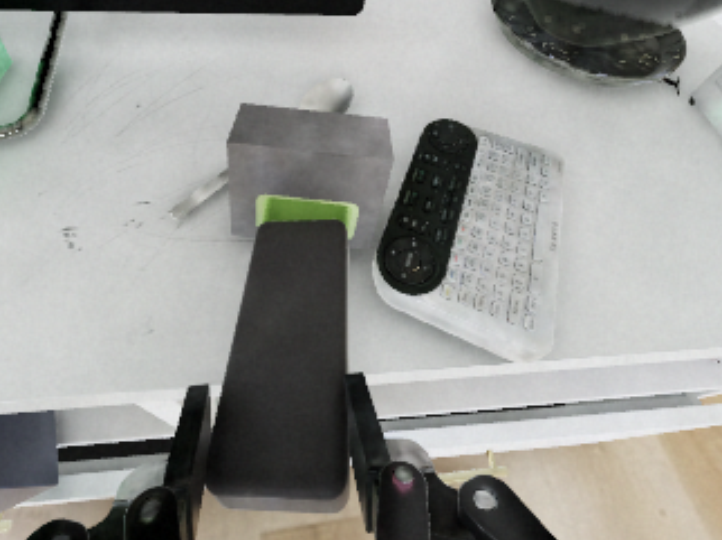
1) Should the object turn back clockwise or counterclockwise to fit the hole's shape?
clockwise

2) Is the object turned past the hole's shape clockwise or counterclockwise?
counterclockwise

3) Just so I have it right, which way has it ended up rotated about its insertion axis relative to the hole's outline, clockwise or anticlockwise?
Anticlockwise

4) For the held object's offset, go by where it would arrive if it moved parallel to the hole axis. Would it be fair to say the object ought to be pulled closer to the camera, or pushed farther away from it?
pulled

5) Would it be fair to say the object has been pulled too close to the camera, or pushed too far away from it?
pushed

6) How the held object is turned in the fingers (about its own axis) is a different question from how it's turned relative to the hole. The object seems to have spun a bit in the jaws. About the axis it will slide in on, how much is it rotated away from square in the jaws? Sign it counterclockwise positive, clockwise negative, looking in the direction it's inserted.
9°

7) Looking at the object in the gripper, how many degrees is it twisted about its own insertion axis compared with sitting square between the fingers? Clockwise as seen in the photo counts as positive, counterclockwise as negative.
-9°
